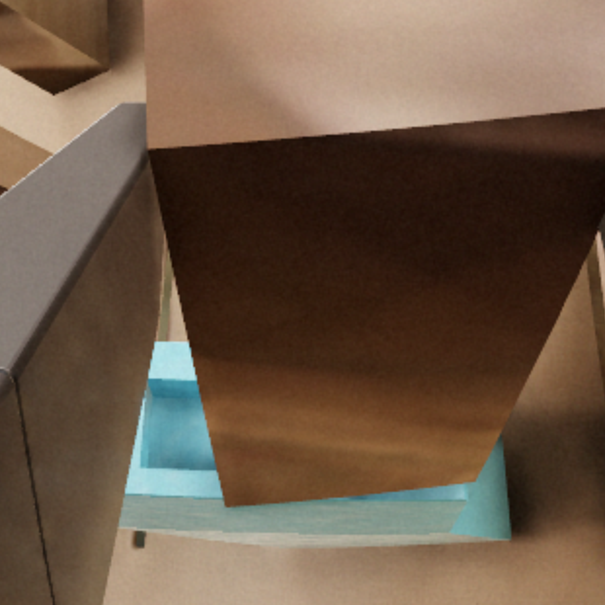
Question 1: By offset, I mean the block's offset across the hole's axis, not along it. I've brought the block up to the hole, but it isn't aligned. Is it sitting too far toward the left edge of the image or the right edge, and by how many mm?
The right edge, 14.0 mm
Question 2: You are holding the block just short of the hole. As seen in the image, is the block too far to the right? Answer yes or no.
Yes
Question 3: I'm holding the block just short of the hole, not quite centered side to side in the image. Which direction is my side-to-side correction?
Leftward.
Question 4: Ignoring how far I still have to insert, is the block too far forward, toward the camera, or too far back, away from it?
It's too far forward.
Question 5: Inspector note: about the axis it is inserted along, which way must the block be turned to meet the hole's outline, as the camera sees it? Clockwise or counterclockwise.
clockwise
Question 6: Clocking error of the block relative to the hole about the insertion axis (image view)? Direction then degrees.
CCW 6 deg
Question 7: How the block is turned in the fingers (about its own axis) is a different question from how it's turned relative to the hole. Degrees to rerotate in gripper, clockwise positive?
+4°
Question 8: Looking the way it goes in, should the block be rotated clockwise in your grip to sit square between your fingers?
Yes
